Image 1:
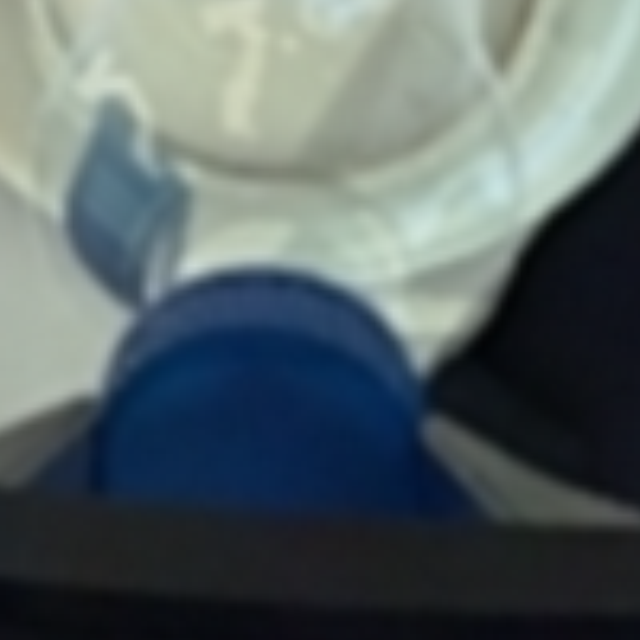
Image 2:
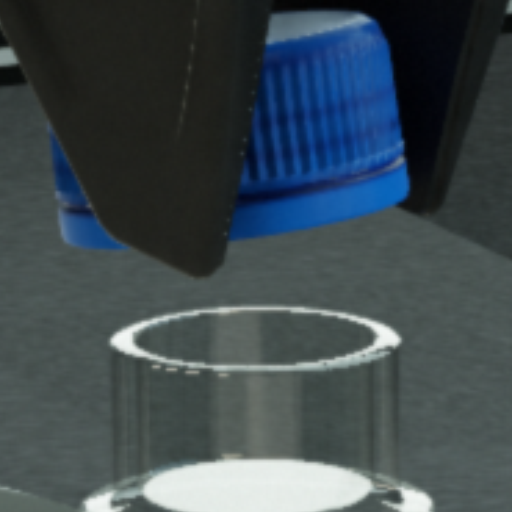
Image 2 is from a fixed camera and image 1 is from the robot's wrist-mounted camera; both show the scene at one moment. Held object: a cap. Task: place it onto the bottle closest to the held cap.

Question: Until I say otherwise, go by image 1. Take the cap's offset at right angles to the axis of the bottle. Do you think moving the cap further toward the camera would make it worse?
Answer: Yes
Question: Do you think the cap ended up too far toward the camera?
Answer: Yes
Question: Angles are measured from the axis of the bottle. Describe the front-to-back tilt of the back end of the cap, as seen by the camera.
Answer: Leaning toward the camera
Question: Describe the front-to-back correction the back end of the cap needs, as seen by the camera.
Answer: Leaning away from the camera
